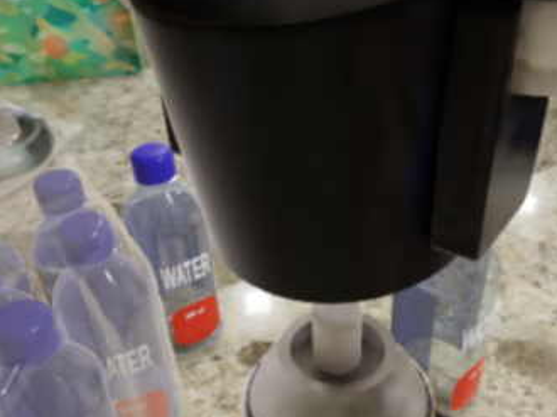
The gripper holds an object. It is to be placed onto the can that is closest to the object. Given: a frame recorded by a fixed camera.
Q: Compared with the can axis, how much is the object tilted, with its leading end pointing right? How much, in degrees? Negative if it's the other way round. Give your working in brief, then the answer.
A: Leading end at (340, 199)
30 mm back along its center line: (321, 55)
If it were straight, that would be at (340, 40)
The difference has a component of 19.4 px left
At about 6.33 px/mm, that's 19.4 / 6.33 = 3.1 mm
Its tail end leans asin(3.1 / 30) = 6° that way, so its leading end points right
Answer: 6

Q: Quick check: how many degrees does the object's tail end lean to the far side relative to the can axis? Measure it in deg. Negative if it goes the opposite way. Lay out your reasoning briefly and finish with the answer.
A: If it were straight, the object would be seen about 59° from end-on
It's seen about 49° from end-on
Its tail end leans 59 - 49 = 10° to the near side, so its leading end points to the far side
Answer: -10

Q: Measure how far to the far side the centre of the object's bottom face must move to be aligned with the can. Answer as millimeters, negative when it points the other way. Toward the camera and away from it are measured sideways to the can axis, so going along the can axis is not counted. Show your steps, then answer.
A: Leading end at (340, 199), can at (336, 306)
Gap along the axis ≈ 36.2 mm
Pushed straight on, it lands at (339, 336)
Its miss has a component of 30.6 px to the near side
Scale that way ≈ 2.95 px/mm
Offset = 30.6 / 2.95 = 10.4 mm
Answer: 10.4

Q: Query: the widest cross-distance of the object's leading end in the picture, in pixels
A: 275

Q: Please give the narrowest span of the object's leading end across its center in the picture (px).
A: 182

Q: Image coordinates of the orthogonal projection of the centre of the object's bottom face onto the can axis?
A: (336, 172)

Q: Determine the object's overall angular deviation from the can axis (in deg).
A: 11
